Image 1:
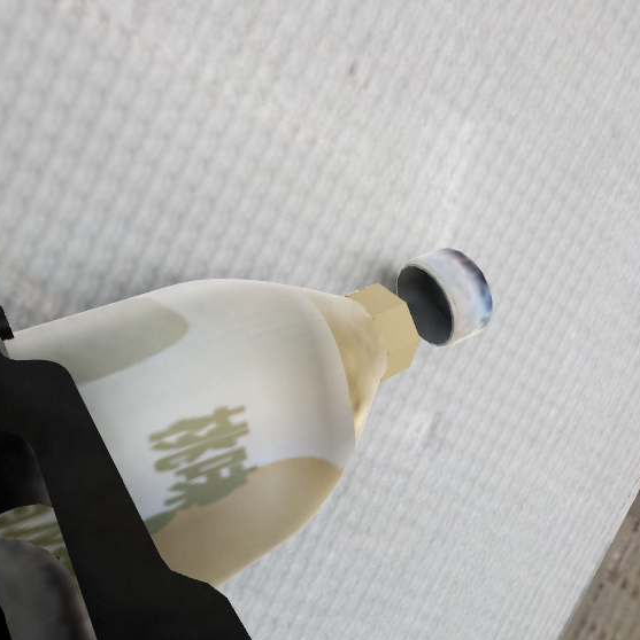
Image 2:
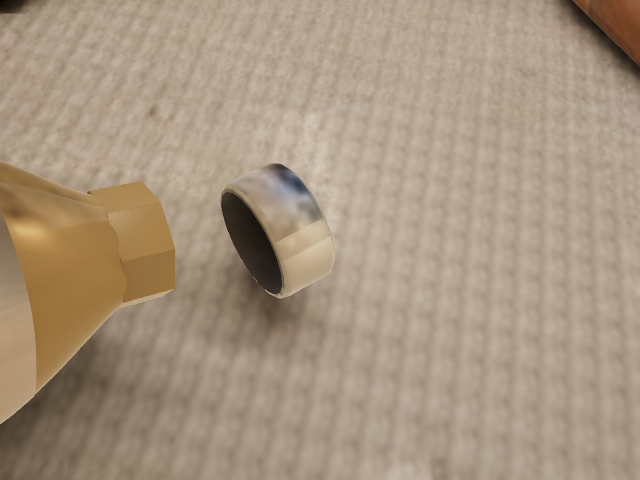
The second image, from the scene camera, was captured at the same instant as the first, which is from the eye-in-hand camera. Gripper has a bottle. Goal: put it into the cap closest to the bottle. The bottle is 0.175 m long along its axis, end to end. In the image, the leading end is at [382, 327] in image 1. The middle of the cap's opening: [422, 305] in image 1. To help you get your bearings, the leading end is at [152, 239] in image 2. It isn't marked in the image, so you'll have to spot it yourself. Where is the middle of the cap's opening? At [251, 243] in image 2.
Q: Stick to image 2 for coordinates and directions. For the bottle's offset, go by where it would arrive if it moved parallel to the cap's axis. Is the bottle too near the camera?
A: Yes
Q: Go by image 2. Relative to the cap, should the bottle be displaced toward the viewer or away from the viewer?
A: Away from the viewer
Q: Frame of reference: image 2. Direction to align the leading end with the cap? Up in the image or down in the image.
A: down
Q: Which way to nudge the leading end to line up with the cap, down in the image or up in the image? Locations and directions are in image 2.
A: down
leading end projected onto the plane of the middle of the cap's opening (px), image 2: [239, 197]
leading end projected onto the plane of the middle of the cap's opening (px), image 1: [446, 299]
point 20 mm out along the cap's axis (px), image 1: [377, 325]
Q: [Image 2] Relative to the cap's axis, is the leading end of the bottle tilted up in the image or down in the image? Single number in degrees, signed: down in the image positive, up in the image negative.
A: 12
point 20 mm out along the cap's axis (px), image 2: [187, 276]
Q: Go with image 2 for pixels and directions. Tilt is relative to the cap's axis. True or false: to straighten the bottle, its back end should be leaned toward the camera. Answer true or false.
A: false
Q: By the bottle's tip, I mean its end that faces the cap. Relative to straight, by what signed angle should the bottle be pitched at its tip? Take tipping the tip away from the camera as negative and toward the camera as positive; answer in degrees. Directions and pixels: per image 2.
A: +9°
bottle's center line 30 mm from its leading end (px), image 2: [30, 268]
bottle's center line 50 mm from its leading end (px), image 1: [249, 387]
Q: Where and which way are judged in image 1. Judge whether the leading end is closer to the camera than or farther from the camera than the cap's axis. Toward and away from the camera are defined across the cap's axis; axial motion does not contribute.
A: closer
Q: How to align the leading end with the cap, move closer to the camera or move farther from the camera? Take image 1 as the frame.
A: farther
